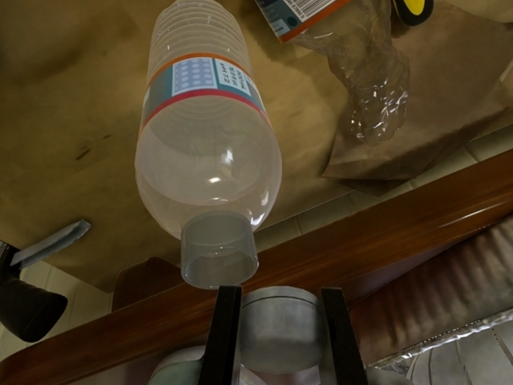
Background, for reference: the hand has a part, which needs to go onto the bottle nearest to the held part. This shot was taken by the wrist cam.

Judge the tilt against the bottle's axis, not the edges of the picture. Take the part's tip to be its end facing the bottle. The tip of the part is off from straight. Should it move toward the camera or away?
toward
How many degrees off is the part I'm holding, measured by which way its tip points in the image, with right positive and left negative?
10.1°
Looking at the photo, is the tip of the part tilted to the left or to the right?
To the right.
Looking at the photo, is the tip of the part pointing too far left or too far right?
It's pointing too far right.
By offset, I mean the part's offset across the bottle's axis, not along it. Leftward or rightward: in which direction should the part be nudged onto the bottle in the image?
Leftward
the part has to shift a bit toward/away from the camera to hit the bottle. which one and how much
toward, 3.0 mm
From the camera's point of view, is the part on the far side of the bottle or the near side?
The far side
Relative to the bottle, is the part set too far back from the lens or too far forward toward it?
Too far back from the lens, 3.0 mm.
